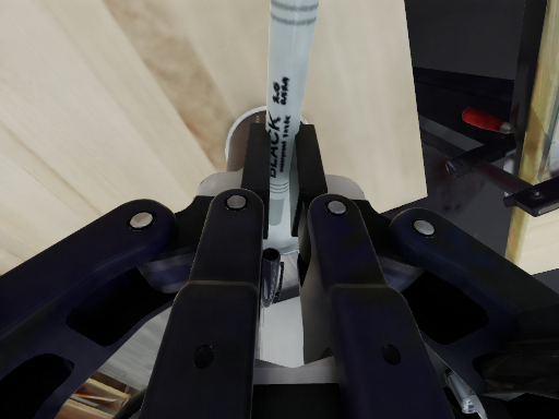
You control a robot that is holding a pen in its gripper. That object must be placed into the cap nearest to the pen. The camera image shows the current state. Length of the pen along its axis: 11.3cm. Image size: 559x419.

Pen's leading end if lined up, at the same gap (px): (273, 218)
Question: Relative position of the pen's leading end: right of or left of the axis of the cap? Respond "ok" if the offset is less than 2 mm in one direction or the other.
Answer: ok
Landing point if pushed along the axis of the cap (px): (270, 254)
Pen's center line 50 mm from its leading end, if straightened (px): (281, 127)
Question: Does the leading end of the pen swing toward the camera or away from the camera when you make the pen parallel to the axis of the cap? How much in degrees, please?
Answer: Toward, 23°
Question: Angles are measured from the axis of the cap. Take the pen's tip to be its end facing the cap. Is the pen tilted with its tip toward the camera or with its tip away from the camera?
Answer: It's tilted 23° with its tip away from the camera.
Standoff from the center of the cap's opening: 27.5 mm
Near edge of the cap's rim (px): (270, 260)
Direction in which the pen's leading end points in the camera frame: [-0.07, 0.55, 0.83]
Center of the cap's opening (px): (270, 254)
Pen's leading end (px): (273, 218)
